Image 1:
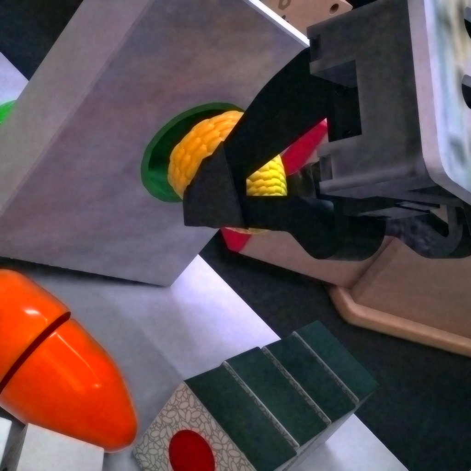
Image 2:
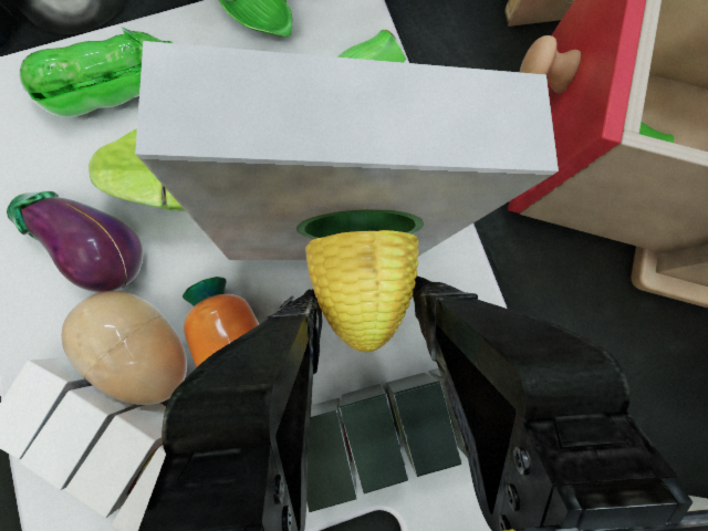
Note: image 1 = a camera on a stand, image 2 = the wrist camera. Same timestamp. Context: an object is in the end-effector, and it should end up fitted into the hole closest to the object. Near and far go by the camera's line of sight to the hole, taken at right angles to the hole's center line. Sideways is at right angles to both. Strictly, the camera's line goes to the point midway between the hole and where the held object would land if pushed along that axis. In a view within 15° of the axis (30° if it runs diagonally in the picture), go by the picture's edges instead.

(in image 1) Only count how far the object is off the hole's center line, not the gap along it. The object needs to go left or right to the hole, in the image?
Left
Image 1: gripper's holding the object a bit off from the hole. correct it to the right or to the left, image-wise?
to the left
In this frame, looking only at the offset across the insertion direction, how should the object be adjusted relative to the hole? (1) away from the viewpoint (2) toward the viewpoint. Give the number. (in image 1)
1
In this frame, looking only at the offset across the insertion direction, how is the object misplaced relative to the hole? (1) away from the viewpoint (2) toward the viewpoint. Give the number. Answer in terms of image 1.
2
